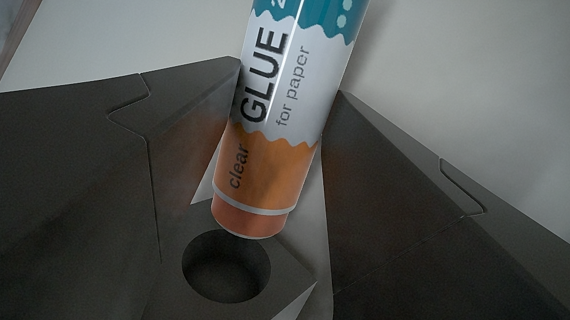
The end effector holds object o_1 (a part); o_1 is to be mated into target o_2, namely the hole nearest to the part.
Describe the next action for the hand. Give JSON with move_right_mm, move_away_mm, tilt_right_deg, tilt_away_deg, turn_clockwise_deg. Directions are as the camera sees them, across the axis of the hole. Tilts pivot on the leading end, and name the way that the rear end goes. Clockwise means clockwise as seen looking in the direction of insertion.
{"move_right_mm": -1.8, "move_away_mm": -10.1, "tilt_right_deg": 1, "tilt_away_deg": -8, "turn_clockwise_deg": 0}
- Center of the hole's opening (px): [228, 261]
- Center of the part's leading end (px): [247, 218]
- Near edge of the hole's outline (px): [215, 301]
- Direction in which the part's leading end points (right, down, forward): [-0.28, 0.89, 0.36]
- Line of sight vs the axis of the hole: 40°
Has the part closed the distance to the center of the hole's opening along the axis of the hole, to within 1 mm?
No
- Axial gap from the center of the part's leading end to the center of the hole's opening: 11.2 mm
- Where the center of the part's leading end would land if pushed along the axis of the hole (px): [239, 241]
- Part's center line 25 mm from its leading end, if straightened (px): [266, 157]
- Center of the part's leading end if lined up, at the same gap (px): [235, 237]
